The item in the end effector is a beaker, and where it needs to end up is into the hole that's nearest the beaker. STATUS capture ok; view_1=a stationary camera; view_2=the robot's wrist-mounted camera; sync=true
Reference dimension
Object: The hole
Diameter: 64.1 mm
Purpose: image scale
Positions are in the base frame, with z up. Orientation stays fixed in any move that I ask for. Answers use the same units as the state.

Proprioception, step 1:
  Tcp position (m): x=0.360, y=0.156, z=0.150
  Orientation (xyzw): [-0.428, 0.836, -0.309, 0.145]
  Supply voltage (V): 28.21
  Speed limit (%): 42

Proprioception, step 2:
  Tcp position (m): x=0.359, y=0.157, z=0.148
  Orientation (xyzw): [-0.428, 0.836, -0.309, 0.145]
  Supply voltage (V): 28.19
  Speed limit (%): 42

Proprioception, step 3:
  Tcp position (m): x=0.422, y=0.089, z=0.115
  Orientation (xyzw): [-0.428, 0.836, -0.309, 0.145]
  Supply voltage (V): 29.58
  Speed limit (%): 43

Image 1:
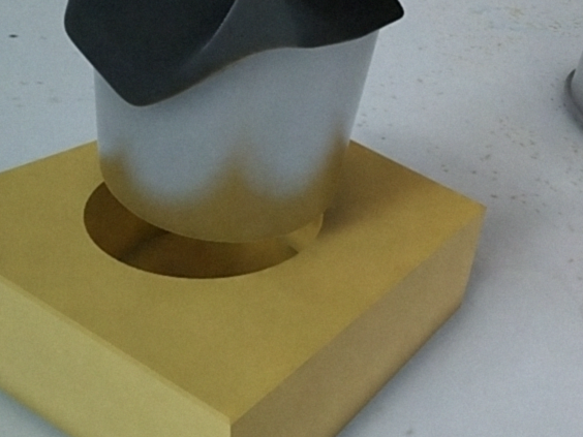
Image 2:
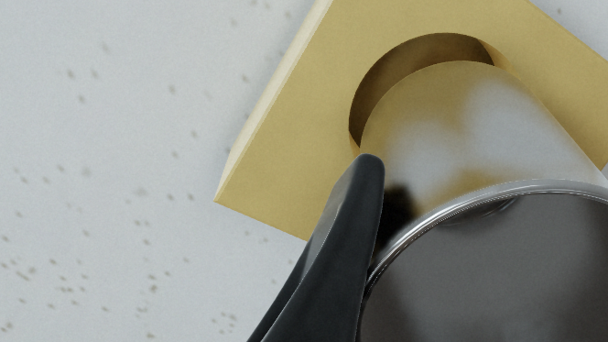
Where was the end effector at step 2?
x=0.359, y=0.157, z=0.148
